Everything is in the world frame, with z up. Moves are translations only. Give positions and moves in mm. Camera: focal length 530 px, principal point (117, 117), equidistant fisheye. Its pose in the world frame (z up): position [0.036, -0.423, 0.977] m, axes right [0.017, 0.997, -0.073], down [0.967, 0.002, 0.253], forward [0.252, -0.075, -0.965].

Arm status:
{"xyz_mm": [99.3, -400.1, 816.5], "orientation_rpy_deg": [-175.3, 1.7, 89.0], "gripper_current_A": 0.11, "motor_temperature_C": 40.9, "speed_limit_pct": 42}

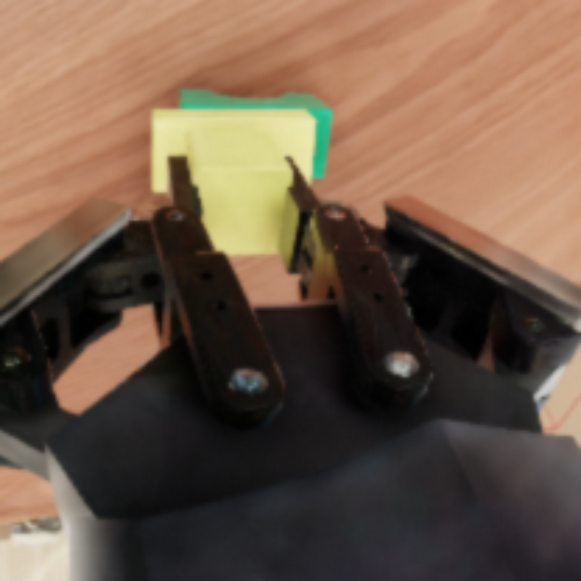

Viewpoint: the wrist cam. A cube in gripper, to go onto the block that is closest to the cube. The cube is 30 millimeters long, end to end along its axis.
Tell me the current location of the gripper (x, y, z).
[99.3, -400.1, 816.5]
